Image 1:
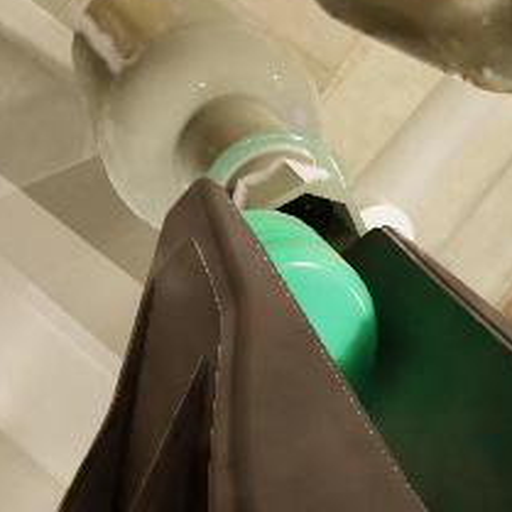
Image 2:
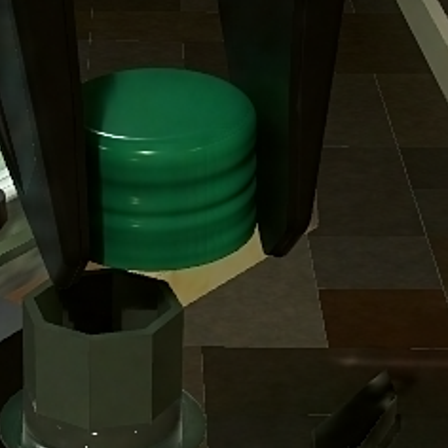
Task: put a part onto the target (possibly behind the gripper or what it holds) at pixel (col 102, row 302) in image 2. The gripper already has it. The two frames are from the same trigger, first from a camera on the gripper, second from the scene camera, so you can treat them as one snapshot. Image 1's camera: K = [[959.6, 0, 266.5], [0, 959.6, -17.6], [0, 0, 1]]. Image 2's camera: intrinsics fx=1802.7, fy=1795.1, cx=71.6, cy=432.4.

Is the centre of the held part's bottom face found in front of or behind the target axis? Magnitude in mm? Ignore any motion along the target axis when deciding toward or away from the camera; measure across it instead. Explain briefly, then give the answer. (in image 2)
Image 2: leading end at (154,224), target at (102,302)
Image 1: leading end at (250,299), target at (307,248)
Let g be the gap along the axis, d the offset away from image 2's camera, and s the offset to the right in image 2
s ≈ 6.4 mm
In image 2 it looks 10.0 mm out along the axis: 0.89 g + 0.45 d - 0.01 s = 10.0
In image 1 it looks -10.5 mm across the axis (right is positive): -0.95 d - 0.32 s = -10.5
Solving: g = 6.8 mm, d = 8.9 mm
Answer: 8.9 mm behind
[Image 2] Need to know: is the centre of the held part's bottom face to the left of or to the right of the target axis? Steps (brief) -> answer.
Leading end at (154,224), target at (102,302)
Gap along the axis ≈ 6.7 mm
Pushed straight on, it lands at (153,271)
Its miss has a component of 50.6 px to the right
Scale that way ≈ 7.91 px/mm
Offset = 50.6 / 7.91 = 6.4 mm
Answer: right
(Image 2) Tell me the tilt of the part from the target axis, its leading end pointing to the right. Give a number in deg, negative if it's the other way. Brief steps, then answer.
Leading end at (154,224)
10 mm back along its center line: (153,152)
If it were straight, that would be at (155,150)
The difference has a component of 2.2 px to the left
At about 8.1 px/mm, that's 2.2 / 8.1 = 0.3 mm
Its tail end leans asin(0.3 / 10) = 2° that way, so its leading end points to the right
Answer: 2
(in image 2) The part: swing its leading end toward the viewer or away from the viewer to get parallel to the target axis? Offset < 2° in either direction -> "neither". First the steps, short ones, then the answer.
Leading end at (154,224)
10 mm back along its center line: (153,152)
If it were straight, that would be at (155,150)
The difference has a component of 1.7 px toward the viewer
At about 3.08 px/mm, that's 1.7 / 3.08 = 0.6 mm
Its tail end leans asin(0.6 / 10) = 3° that way, so its leading end points away from the viewer
Answer: toward
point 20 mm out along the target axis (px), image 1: (354,307)
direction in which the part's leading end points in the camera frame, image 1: [-0.31, -0.09, 0.95]
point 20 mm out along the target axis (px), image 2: (103,152)
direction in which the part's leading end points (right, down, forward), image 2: [0.04, 0.83, 0.56]
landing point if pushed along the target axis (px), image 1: (239,279)
